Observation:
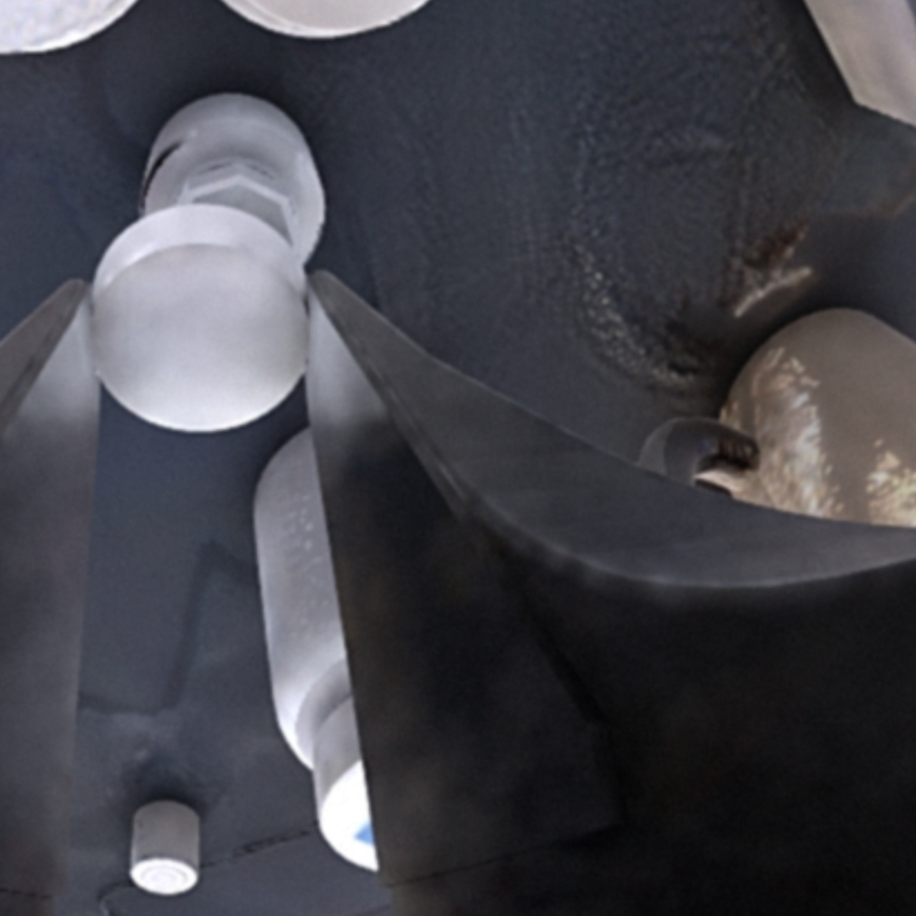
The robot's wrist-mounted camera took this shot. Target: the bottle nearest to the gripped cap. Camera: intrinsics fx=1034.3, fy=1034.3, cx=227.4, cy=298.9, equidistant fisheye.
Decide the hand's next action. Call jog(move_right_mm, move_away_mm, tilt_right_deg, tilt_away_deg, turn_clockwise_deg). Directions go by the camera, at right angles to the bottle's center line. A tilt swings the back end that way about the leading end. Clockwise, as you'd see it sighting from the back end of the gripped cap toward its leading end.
jog(5.1, 5.1, 0, -8, 0)
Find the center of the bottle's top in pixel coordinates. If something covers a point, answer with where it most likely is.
(234, 241)
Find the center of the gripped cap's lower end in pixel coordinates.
(200, 296)
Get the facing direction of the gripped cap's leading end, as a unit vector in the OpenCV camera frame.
[-0.03, -0.51, 0.86]
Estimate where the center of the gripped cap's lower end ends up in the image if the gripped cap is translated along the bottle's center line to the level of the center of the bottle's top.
(200, 212)
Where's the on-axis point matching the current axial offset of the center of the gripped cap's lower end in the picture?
(242, 331)
